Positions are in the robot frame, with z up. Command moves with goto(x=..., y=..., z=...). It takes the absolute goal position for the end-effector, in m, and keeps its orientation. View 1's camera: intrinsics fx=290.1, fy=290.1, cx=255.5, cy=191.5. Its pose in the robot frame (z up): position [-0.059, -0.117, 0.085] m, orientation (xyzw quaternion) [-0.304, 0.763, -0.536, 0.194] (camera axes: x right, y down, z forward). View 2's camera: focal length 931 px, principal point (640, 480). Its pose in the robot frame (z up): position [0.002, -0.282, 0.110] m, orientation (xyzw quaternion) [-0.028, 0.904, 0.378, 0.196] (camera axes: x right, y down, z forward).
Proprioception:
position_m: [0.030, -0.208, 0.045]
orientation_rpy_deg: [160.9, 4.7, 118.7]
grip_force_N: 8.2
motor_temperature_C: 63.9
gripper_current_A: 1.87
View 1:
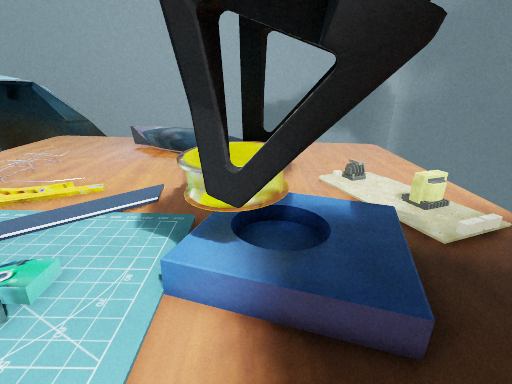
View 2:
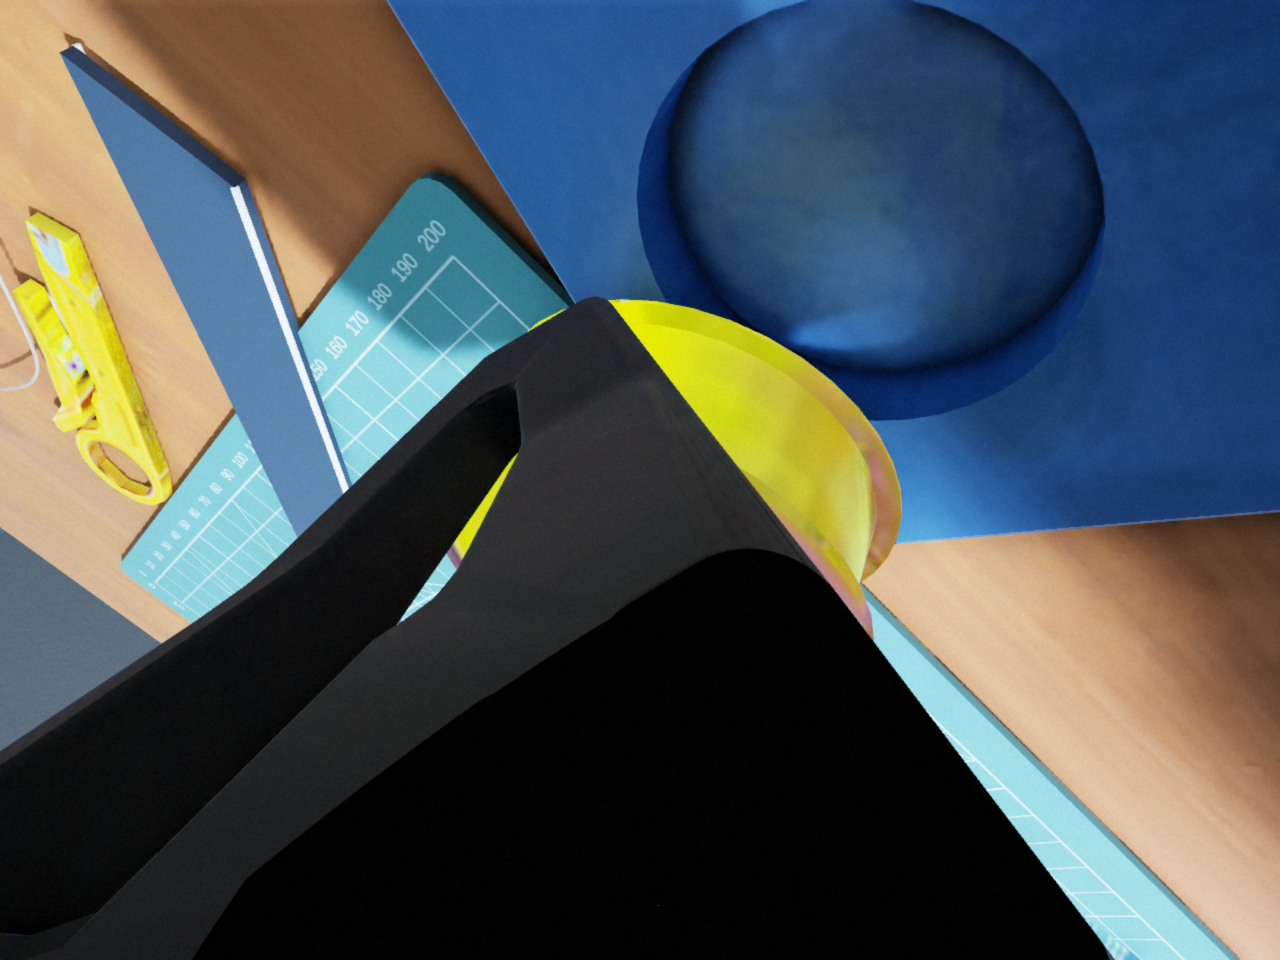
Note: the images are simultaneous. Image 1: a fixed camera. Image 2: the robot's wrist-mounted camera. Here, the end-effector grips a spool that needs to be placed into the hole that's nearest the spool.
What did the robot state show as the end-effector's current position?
[0.030, -0.208, 0.045]
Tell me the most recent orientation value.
[160.9, 4.7, 118.7]
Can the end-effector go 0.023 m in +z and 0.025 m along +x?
goto(x=0.055, y=-0.208, z=0.068)
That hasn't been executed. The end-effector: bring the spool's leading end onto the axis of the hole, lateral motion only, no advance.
goto(x=0.017, y=-0.227, z=0.045)
